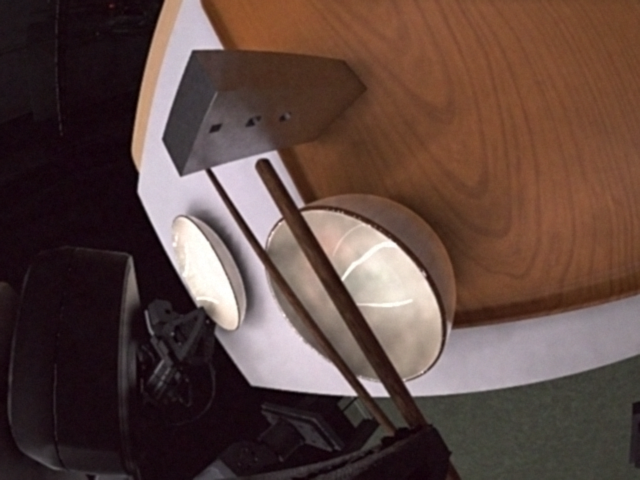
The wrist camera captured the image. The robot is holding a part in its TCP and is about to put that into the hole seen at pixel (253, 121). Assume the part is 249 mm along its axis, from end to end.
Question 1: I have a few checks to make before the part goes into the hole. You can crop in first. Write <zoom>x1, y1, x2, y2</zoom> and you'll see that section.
<zoom>180, 80, 320, 220</zoom>
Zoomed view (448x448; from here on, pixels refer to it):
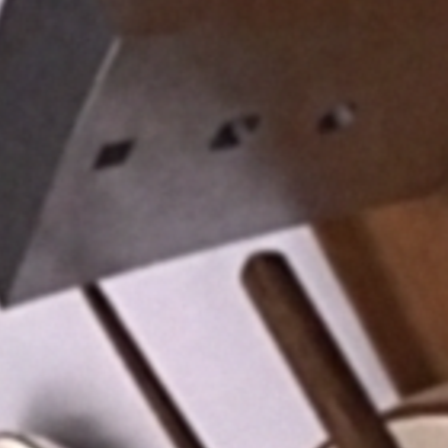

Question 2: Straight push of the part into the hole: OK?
No. Tilt the part's rear end 16° away from the viewer, pivoting on its leading end. Move the part 6.8 mm to the right and 5.6 mm away from the viewer. Then push it straight in.
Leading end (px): [259, 264]
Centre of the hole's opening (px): [234, 133]
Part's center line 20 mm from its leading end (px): [326, 377]
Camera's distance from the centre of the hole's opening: 14.2 cm
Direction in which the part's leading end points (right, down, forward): [-0.50, -0.82, 0.29]
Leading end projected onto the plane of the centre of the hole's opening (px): [185, 143]
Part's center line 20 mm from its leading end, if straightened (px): [337, 387]
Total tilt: 16°
